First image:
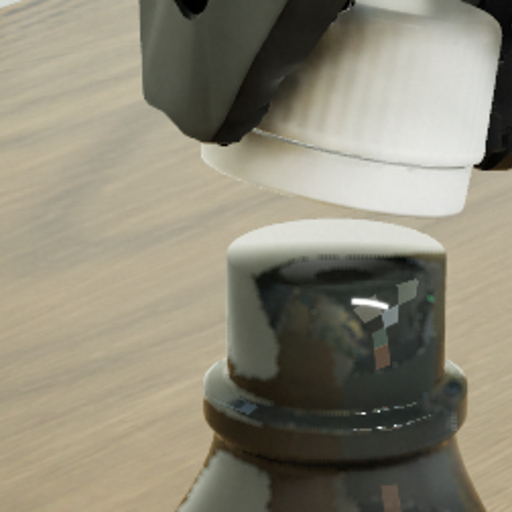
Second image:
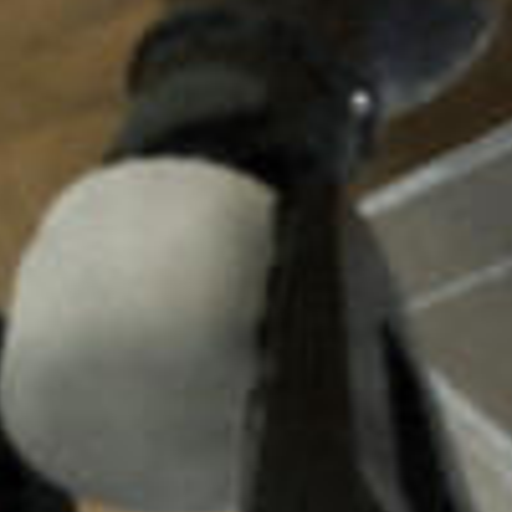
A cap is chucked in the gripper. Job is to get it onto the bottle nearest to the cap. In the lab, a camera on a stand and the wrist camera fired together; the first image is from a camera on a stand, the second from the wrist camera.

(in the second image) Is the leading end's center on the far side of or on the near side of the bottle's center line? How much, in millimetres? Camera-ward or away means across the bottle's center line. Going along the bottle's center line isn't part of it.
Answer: 1 mm to the far side
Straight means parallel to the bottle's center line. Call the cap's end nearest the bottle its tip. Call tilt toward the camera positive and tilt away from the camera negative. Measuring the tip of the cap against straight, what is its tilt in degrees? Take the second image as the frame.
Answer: -10.3°
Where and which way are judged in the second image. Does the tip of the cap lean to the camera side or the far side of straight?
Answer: It leans to the far side, by 10.3°.
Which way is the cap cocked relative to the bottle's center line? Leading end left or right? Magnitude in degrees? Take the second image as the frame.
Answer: 10.1° left
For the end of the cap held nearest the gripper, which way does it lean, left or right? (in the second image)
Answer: right
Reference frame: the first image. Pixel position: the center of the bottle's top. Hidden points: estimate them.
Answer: (336, 254)
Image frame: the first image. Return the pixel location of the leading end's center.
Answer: (331, 184)
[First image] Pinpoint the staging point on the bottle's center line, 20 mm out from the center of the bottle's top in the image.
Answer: (337, 77)
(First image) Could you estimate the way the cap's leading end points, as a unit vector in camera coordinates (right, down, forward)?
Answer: [-0.21, 0.95, 0.21]
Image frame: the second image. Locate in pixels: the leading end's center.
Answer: (178, 267)
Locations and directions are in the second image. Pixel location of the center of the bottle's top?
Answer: (209, 206)
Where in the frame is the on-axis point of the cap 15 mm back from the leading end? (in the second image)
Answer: (161, 378)
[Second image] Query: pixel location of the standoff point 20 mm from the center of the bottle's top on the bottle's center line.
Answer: (146, 356)
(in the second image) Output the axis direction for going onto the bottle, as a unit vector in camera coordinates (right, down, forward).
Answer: [0.35, -0.75, 0.56]
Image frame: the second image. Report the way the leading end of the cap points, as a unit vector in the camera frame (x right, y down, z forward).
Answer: [0.14, -0.71, 0.69]
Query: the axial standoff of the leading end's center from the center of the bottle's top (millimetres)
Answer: 8
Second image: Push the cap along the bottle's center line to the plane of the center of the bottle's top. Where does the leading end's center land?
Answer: (203, 209)
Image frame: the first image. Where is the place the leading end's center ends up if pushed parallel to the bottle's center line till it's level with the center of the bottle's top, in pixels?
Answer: (330, 256)
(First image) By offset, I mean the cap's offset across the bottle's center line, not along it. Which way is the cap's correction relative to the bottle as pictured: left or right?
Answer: Right
